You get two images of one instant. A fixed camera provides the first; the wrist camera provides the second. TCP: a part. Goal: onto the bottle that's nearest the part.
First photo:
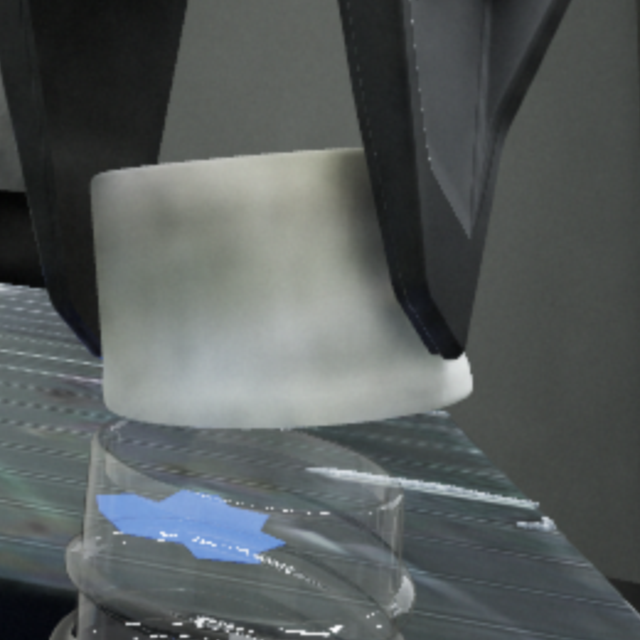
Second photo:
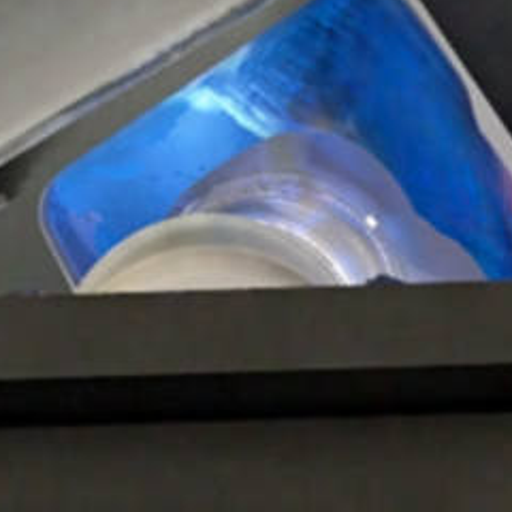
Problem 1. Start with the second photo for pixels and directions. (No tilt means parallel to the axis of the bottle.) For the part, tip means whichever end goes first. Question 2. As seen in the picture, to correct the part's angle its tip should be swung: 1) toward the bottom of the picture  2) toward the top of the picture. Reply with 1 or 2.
2

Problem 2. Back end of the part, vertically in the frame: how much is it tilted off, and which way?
2°, up

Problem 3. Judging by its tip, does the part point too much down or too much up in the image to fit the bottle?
down

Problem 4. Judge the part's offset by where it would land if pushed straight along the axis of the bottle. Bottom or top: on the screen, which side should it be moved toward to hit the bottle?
top

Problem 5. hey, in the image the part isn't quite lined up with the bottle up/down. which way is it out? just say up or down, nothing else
down

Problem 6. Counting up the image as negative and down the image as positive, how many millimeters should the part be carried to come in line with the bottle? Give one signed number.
-3 mm

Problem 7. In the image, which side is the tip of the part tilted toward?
Left

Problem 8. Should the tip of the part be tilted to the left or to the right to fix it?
The tip should be tilted to the right.

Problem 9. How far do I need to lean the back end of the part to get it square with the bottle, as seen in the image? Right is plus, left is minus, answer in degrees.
-12°

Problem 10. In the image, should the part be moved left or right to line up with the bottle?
Right

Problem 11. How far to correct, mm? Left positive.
-3 mm

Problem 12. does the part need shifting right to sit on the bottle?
yes
